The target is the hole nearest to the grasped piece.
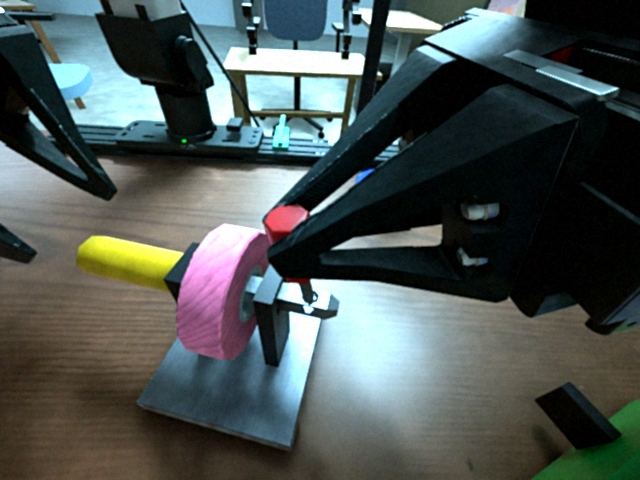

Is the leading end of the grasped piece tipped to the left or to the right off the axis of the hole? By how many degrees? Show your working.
Leading end at [310, 303]
50 mm back along its center line: [290, 231]
If it were straight, that would be at [316, 228]
The difference has a component of 25.5 px to the left
At about 2.77 px/mm, that's 25.5 / 2.77 = 9.2 mm
Its back end leans asin(9.2 / 50) = 11° that way, so its leading end points to the right
Answer: Right, 11 degrees

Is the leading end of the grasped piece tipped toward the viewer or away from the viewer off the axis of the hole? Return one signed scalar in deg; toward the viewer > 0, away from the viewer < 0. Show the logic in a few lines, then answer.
Leading end at [310, 303]
50 mm back along its center line: [290, 231]
If it were straight, that would be at [316, 228]
The difference has a component of 3.0 px toward the viewer
At about 1.88 px/mm, that's 3.0 / 1.88 = 1.6 mm
Its back end leans asin(1.6 / 50) = 2° that way, so its leading end points away from the viewer
Answer: -2

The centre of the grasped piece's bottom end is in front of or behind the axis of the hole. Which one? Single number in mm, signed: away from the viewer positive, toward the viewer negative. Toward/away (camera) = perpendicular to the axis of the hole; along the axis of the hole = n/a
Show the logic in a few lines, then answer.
Leading end at [310, 303], hole at [310, 296]
Gap along the axis ≈ 7.8 mm
Pushed straight in, it lands at [309, 311]
Its miss has a component of 14.7 px toward the viewer
Scale that way ≈ 1.66 px/mm
Offset = 14.7 / 1.66 = 8.9 mm
Answer: -8.9
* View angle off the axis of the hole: 33 degrees
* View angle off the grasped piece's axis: 32 degrees
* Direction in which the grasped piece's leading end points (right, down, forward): [0.12, 0.69, 0.72]
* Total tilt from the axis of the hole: 11 degrees
